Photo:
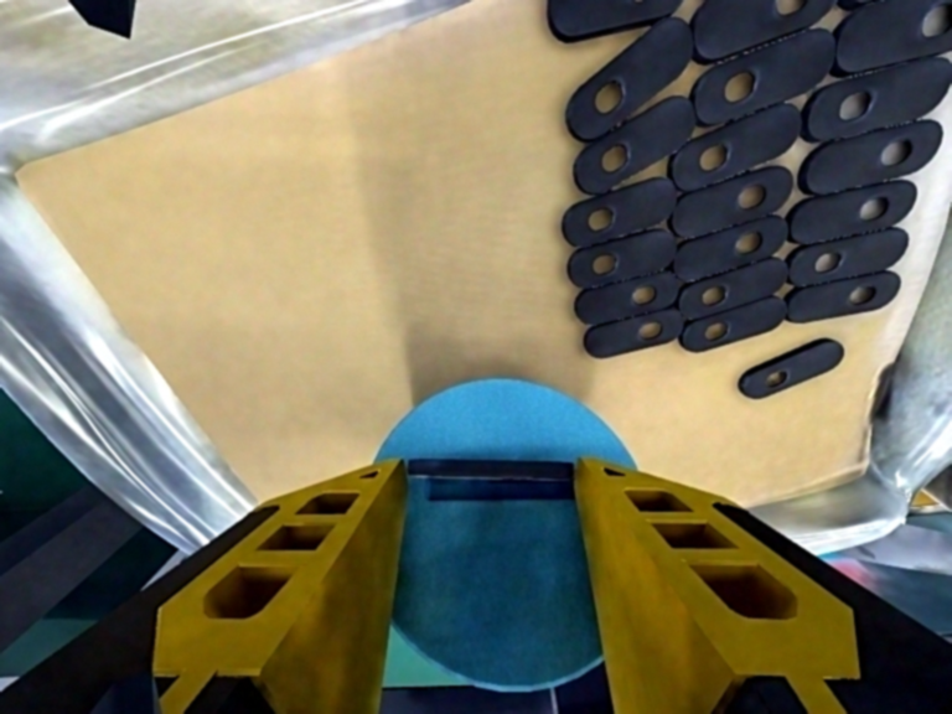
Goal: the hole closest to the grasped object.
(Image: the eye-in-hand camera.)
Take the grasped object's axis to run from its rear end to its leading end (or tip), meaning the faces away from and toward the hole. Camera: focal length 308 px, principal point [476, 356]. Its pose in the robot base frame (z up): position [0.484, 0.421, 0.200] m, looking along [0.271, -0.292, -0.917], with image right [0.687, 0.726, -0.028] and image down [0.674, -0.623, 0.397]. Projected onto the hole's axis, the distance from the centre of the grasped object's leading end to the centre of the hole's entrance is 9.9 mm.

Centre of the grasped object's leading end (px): [489, 472]
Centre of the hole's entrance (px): [503, 484]
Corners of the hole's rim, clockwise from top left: [426, 471], [579, 469], [586, 499], [422, 500]
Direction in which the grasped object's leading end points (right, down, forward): [0.03, 0.39, 0.92]
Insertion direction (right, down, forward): [0.03, 0.70, 0.72]
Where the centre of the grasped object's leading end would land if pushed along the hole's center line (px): [489, 484]
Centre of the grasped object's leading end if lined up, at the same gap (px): [503, 472]

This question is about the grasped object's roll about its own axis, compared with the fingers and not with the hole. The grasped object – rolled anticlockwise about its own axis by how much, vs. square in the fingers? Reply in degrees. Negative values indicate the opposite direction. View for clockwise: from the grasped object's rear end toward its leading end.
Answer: -1

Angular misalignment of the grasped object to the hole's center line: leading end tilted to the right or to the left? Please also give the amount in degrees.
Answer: Left, 2°

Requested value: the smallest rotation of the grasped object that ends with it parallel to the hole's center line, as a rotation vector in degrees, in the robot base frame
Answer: [-14, -16, 1]

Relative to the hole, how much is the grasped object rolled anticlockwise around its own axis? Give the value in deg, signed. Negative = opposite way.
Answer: -2

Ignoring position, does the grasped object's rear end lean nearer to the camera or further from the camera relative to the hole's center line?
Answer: Nearer

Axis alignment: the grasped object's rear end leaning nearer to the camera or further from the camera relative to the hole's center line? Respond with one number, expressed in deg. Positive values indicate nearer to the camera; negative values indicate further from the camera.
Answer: 21

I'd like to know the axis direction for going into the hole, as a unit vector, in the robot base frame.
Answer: [0.69, -0.62, -0.38]

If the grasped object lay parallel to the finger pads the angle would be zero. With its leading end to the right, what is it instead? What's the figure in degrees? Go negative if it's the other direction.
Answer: -1

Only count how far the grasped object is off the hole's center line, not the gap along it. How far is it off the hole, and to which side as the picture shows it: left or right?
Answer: 4.7 mm to the left

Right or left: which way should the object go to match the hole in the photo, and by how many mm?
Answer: Right, 4.7 mm
